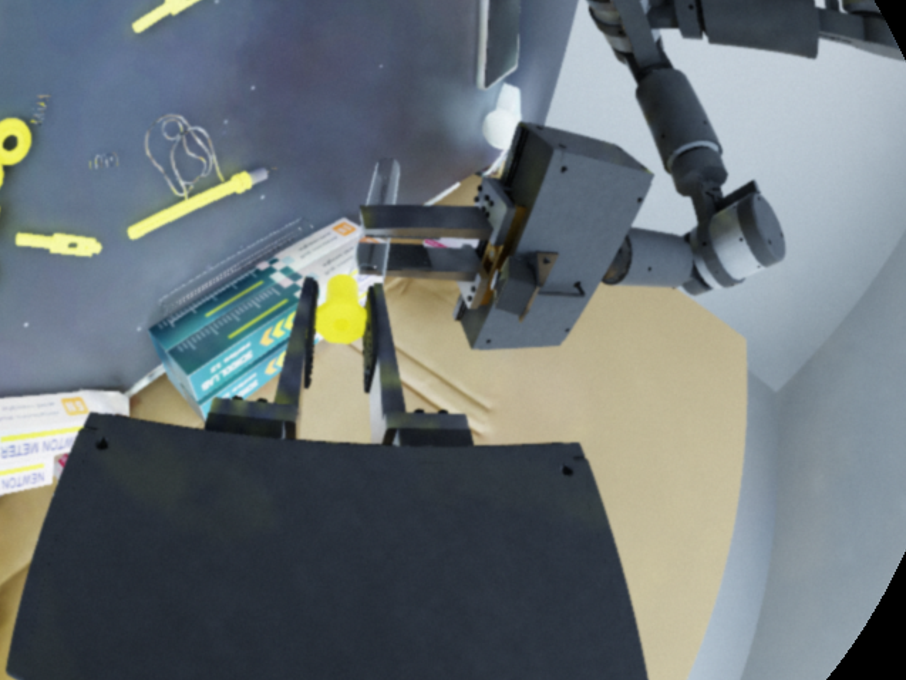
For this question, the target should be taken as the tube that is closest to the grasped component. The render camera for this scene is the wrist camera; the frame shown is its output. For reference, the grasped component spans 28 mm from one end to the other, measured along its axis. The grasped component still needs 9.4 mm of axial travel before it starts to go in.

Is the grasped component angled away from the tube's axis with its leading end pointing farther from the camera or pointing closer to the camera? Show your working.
Leading end at (342, 286)
20 mm back along its center line: (341, 312)
If it were straight, that would be at (335, 314)
The difference has a component of 2.6 px closer to the camera
At about 1.53 px/mm, that's 2.6 / 1.53 = 1.7 mm
Its rear end leans asin(1.7 / 20) = 5° that way, so its leading end points farther from the camera
Final answer: farther

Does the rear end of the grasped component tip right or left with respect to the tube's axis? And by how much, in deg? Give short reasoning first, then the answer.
Leading end at (342, 286)
20 mm back along its center line: (341, 312)
If it were straight, that would be at (335, 314)
The difference has a component of 5.8 px right
At about 2.16 px/mm, that's 5.8 / 2.16 = 2.7 mm
Its rear end leans asin(2.7 / 20) = 8° that way, so its leading end points left
Final answer: 8 deg right
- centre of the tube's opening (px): (366, 279)
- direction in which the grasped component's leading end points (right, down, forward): [-0.02, -0.64, 0.77]
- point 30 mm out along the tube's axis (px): (358, 319)
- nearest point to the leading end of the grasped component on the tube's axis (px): (363, 290)
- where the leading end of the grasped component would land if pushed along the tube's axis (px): (345, 275)
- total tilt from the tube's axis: 9 deg
